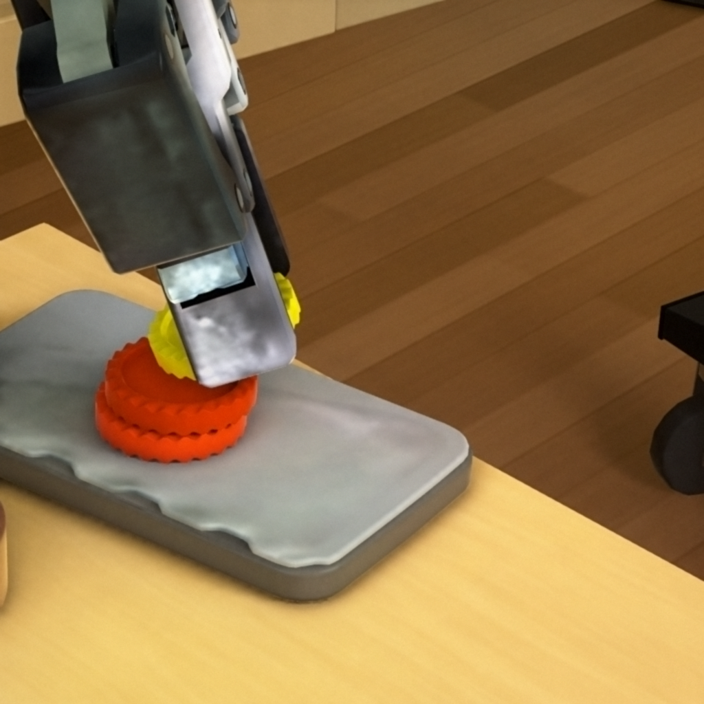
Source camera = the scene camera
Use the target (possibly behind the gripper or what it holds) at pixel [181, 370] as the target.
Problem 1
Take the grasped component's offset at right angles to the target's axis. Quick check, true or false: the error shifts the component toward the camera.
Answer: False

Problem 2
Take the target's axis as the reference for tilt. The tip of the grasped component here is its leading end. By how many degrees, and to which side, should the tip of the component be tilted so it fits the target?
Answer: 20° to the left

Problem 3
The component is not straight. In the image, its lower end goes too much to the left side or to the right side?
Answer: right

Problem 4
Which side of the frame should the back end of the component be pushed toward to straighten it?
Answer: Right

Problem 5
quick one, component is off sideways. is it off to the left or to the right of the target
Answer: to the right

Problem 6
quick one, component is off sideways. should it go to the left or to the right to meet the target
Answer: to the left

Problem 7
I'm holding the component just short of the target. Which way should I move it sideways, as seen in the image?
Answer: Left.
